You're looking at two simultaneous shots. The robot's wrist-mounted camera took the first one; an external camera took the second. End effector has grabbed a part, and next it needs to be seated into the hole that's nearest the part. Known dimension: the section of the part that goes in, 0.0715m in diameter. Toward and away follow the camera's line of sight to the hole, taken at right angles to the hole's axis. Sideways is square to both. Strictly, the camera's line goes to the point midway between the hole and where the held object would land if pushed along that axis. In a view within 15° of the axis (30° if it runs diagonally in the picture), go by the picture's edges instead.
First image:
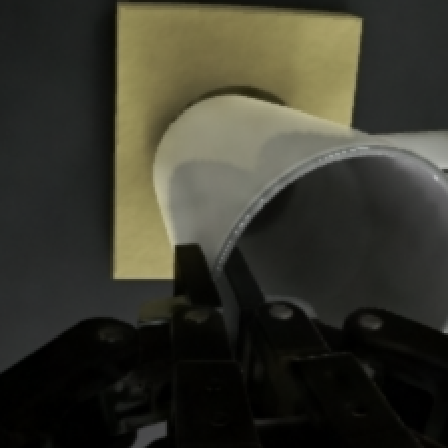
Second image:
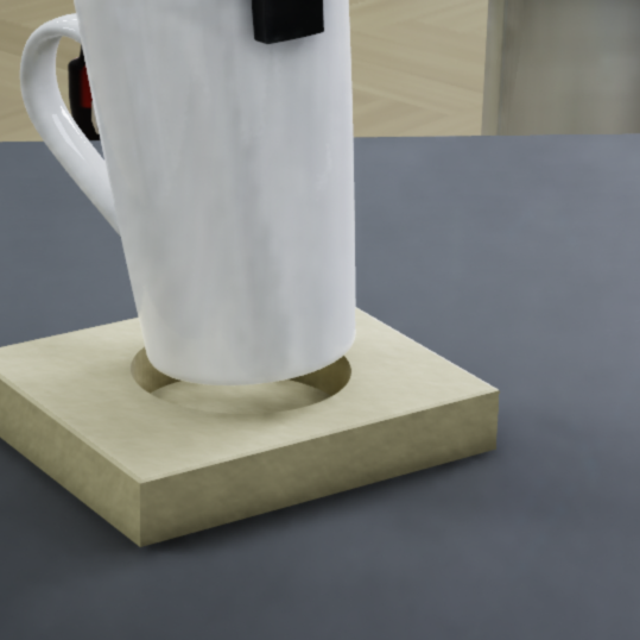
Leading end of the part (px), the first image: [226, 169]
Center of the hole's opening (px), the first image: [235, 161]
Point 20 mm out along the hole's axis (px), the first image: [244, 177]
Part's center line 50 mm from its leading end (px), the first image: [261, 204]
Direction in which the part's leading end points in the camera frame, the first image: [-0.11, -0.31, 0.95]
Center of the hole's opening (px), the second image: [241, 367]
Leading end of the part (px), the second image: [252, 347]
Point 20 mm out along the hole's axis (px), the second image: [242, 311]
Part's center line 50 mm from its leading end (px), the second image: [236, 201]
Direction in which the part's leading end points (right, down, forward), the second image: [0.07, 0.91, 0.40]
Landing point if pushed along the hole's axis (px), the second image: [252, 374]
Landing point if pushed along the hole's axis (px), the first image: [222, 162]

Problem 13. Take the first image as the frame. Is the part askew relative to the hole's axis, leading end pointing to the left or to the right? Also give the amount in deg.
Left, 6.7 degrees

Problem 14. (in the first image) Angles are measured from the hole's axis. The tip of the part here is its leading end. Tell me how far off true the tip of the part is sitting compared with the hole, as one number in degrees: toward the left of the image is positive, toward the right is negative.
6.7°

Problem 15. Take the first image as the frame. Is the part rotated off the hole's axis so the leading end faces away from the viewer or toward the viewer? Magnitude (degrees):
Away, 1.2 degrees

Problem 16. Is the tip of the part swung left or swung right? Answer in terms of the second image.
It's swung right.
